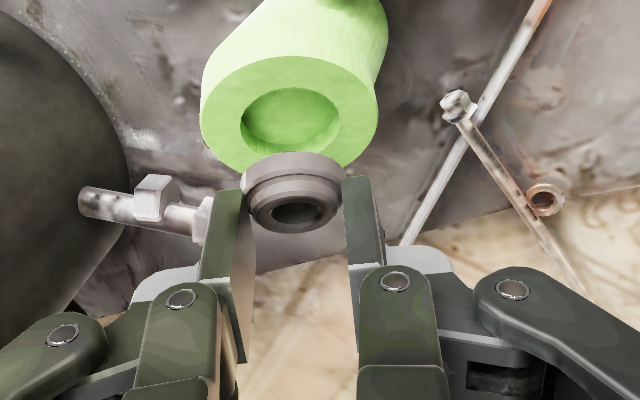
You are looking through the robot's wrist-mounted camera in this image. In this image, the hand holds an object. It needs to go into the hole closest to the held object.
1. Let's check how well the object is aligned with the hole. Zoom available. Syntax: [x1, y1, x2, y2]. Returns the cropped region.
[200, 20, 400, 220]
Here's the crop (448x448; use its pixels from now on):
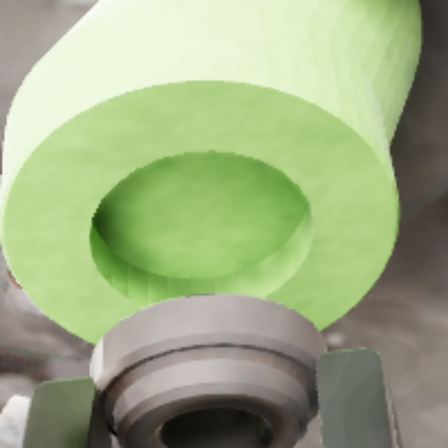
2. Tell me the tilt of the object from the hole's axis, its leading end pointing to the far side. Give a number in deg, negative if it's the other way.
-7.9
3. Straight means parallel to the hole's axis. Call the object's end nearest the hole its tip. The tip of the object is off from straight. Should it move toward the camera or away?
away
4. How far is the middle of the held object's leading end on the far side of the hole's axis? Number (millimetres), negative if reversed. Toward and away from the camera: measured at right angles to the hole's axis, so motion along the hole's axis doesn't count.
+0.5
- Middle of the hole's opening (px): [202, 238]
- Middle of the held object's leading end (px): [208, 356]
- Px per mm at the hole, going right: 8.7
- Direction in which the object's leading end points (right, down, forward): [-0.07, -0.86, 0.50]
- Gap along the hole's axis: 17.4 mm
